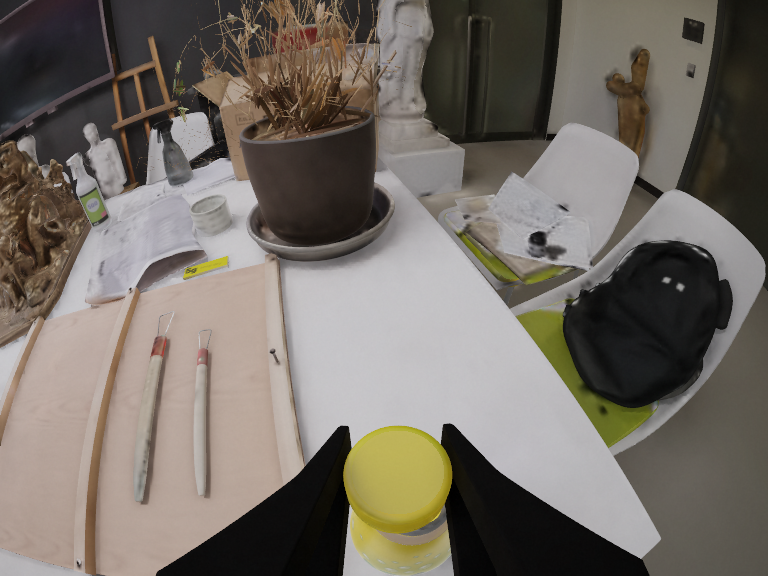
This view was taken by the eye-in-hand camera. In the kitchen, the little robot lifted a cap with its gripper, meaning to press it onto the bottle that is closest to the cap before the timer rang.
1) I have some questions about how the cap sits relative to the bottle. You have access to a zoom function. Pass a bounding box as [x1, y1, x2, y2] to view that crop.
[310, 366, 520, 576]
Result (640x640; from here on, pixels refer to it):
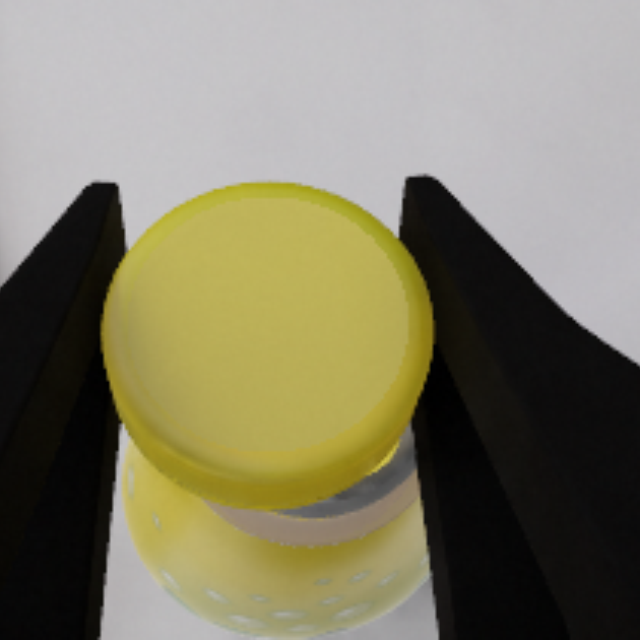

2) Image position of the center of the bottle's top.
(318, 390)

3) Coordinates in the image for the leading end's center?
(265, 369)

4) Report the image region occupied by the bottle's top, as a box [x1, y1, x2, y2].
[194, 280, 439, 505]

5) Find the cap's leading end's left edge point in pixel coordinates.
(113, 367)

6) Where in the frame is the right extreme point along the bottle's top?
(441, 383)

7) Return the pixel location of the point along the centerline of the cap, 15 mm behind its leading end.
(267, 328)

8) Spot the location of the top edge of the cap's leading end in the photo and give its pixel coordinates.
(263, 235)

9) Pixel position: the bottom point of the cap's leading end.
(268, 512)

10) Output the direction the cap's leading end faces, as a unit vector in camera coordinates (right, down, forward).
[0.02, 0.75, 0.66]

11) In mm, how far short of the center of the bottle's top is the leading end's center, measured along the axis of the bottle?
Hard to tell from nearly end-on: about 0 to 9 mm. A side view would settle it.

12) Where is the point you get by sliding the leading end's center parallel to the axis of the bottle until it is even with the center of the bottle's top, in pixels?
(265, 374)

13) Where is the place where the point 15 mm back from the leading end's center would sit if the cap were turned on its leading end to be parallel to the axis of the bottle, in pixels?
(267, 332)

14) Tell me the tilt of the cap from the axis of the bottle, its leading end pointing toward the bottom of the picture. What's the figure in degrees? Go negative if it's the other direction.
+1

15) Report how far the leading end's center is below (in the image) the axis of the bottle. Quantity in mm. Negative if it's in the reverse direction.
-2.1

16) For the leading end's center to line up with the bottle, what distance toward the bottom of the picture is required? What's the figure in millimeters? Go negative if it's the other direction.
+2.1

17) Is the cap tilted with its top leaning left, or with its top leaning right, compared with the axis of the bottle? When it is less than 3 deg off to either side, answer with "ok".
ok

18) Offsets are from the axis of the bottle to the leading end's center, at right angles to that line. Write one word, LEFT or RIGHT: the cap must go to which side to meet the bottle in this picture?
RIGHT
